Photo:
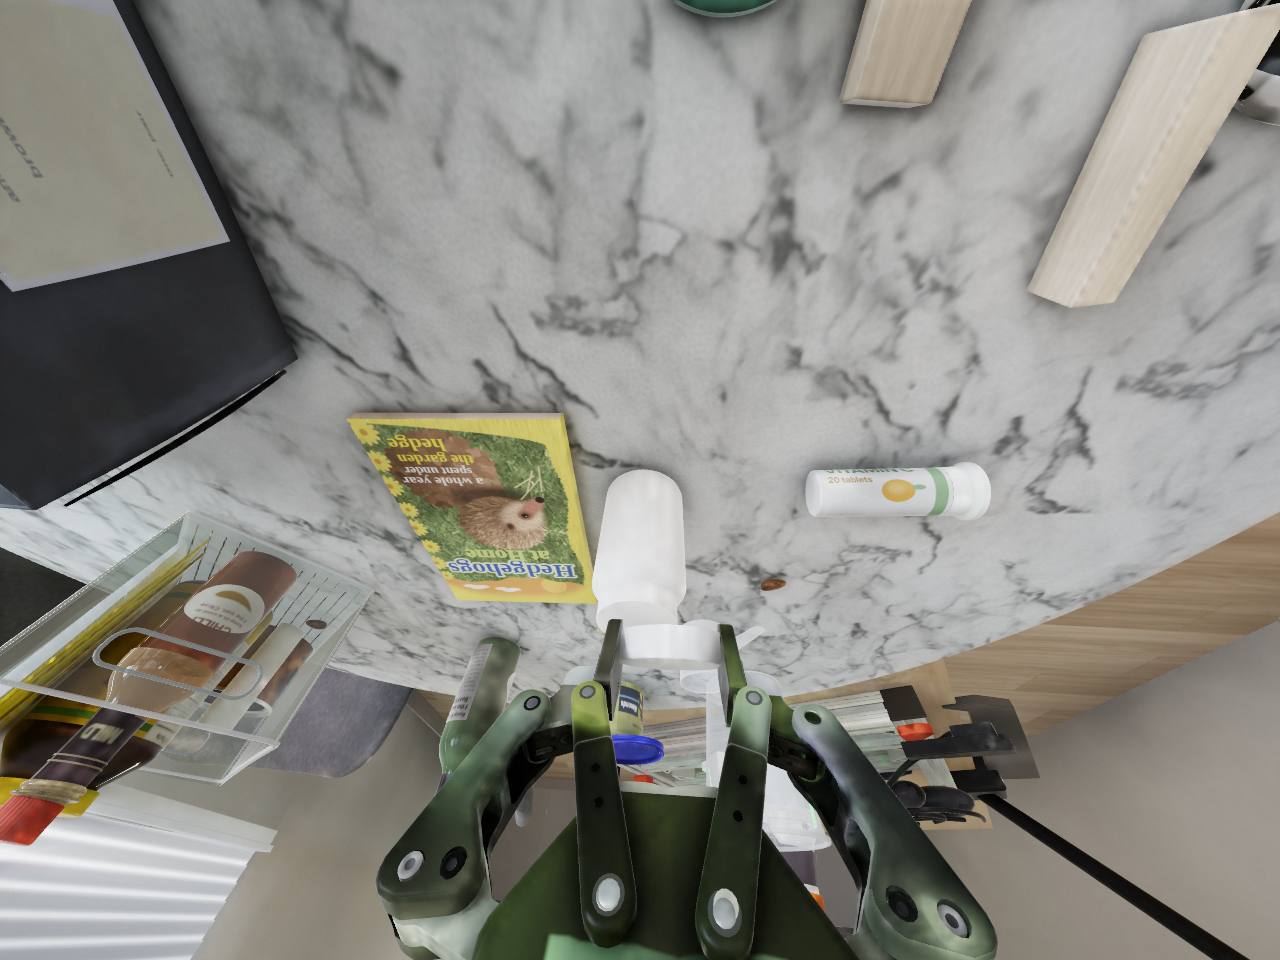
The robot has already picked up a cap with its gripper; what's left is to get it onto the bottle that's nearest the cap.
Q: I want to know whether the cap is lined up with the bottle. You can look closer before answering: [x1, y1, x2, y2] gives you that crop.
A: [530, 500, 780, 750]
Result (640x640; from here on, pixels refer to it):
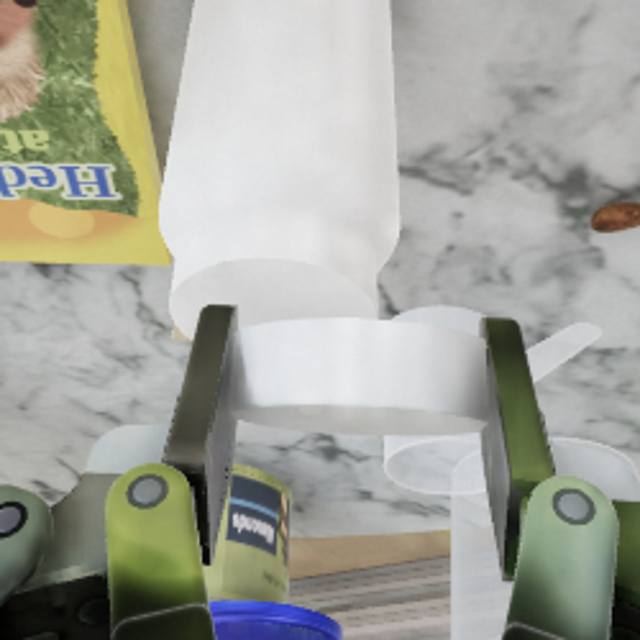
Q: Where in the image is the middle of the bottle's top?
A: (273, 315)
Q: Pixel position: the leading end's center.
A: (360, 344)
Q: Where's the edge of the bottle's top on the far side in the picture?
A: (274, 366)
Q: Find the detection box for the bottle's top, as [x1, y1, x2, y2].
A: [168, 257, 377, 365]
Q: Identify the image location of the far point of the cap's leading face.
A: (355, 364)
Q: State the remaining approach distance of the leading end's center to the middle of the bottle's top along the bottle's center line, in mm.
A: 10 mm
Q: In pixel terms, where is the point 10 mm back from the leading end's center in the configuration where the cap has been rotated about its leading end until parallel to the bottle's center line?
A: (360, 398)
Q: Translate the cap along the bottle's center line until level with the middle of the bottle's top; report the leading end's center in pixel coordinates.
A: (359, 296)
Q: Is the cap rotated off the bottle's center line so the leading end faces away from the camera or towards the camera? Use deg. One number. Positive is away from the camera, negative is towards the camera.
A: -18
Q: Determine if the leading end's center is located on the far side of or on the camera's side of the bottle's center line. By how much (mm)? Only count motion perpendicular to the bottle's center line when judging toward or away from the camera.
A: 9 mm to the camera's side
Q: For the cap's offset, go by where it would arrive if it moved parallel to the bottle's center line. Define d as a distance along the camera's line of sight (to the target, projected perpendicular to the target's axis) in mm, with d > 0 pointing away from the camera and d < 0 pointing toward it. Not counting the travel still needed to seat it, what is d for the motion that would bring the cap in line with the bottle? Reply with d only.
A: 9
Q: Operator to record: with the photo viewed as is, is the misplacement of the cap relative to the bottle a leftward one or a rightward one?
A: Rightward
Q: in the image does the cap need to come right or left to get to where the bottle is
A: left
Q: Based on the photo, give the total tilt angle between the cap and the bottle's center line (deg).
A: 18
